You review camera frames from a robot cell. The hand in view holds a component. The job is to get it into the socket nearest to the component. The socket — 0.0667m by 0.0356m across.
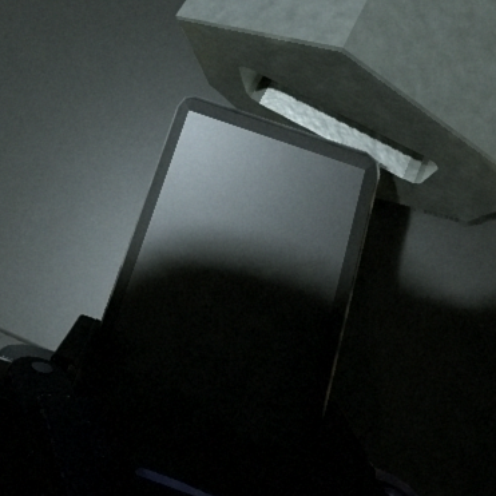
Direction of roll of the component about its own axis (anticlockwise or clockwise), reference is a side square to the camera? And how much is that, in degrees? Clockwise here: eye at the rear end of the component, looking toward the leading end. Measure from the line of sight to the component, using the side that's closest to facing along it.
Anticlockwise, 1 degree
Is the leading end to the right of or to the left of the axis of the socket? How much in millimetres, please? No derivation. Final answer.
Left, 14.4 mm
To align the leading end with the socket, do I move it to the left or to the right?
Right
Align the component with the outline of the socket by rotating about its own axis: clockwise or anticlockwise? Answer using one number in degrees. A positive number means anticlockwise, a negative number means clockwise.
6
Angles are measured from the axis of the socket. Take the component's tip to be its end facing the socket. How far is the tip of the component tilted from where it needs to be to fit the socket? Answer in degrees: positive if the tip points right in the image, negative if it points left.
-11°
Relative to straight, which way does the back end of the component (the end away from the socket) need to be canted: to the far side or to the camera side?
Camera side
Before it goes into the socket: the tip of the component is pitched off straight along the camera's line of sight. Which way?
Toward the lens
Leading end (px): [279, 124]
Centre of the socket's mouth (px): [329, 125]
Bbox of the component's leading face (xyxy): [184, 90, 381, 156]
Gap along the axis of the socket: 7.8 mm
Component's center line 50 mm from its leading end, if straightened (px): [200, 275]
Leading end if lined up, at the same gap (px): [319, 146]
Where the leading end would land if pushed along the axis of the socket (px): [290, 104]
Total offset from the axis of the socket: 14.4 mm
